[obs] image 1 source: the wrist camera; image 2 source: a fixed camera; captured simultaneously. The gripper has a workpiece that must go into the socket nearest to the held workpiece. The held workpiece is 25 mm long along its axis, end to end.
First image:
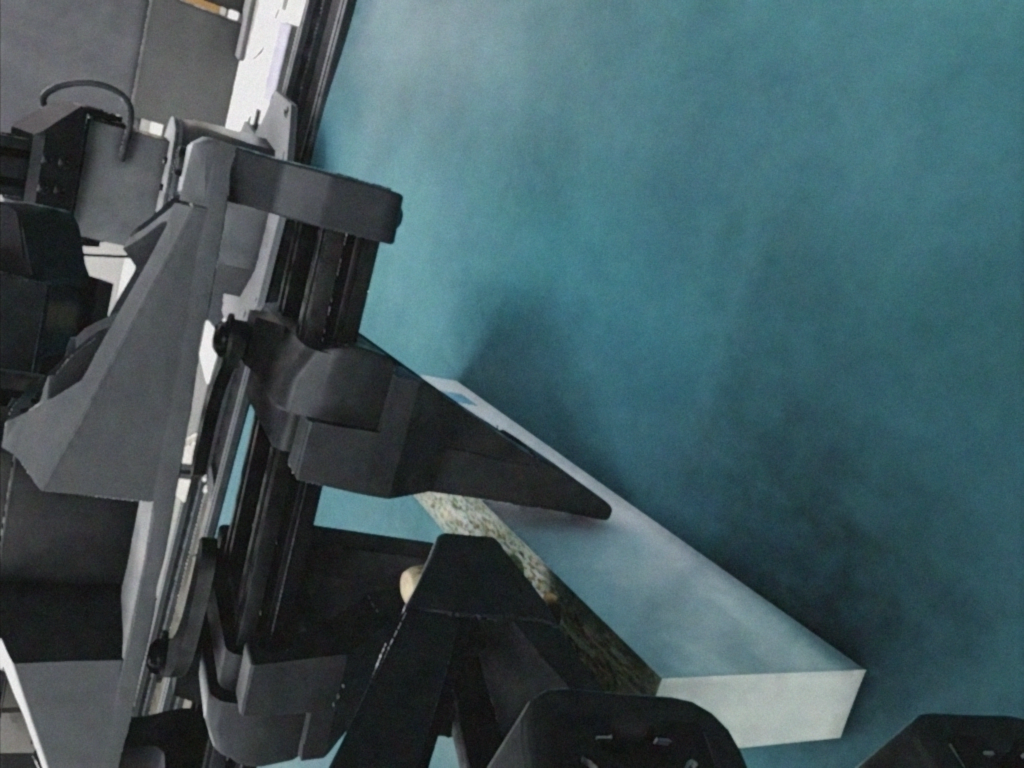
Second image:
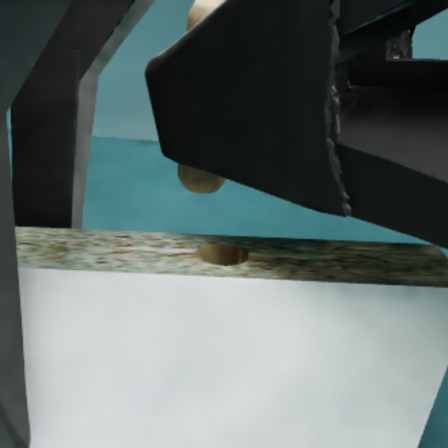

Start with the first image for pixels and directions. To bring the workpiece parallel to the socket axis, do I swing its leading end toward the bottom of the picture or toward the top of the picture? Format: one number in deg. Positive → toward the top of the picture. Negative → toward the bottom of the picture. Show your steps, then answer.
Leading end at (517, 569)
20 mm back along its center line: (428, 584)
If it were straight, that would be at (428, 566)
The difference has a component of 18.1 px toward the bottom of the picture
At about 5.34 px/mm, that's 18.1 / 5.34 = 3.4 mm
Its tail end leans asin(3.4 / 20) = 10° that way, so its leading end points toward the top of the picture
Answer: -10
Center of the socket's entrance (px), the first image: (550, 611)
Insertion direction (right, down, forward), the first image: [0.86, 0.15, 0.49]
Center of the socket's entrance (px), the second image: (221, 254)
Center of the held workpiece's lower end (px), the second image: (201, 185)
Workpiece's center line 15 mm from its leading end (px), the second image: (211, 84)
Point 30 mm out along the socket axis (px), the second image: (235, 26)
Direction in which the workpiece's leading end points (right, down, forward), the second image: [-0.08, 0.75, 0.66]
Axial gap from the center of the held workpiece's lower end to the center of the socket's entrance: 8.2 mm
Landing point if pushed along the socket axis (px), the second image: (199, 235)
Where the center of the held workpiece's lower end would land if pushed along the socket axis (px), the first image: (550, 571)
